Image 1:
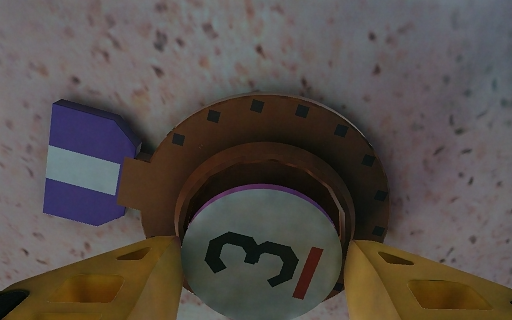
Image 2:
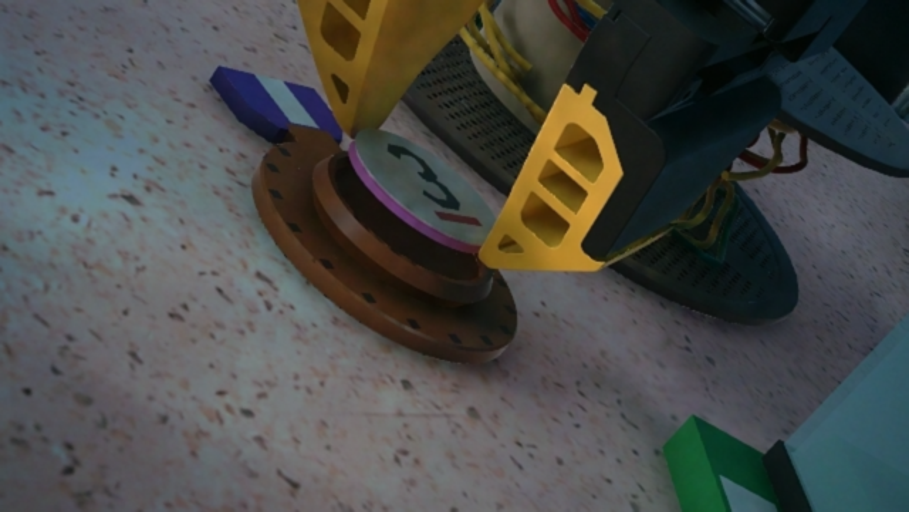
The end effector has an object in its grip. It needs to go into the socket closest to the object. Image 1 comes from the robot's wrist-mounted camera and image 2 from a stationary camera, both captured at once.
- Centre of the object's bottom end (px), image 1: (261, 253)
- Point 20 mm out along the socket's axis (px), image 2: (461, 151)
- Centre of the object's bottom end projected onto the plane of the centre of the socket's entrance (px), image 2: (406, 215)
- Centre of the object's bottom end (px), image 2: (420, 195)
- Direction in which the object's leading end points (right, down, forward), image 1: [0.02, -0.37, 0.93]
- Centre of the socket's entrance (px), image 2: (412, 216)
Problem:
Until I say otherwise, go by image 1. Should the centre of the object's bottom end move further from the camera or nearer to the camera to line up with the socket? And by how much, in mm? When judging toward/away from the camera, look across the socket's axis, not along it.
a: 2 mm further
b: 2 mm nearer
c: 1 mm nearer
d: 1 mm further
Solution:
b
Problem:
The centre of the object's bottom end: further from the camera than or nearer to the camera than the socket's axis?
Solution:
Further
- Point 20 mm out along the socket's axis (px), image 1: (264, 284)
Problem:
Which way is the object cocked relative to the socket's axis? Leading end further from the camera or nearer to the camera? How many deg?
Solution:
Further, 1°
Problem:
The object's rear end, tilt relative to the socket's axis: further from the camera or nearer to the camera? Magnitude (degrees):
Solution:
Nearer, 1°
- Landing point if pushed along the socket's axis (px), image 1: (261, 240)
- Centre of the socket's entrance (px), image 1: (264, 233)
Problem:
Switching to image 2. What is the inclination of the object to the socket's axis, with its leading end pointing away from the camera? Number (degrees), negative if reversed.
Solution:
-1
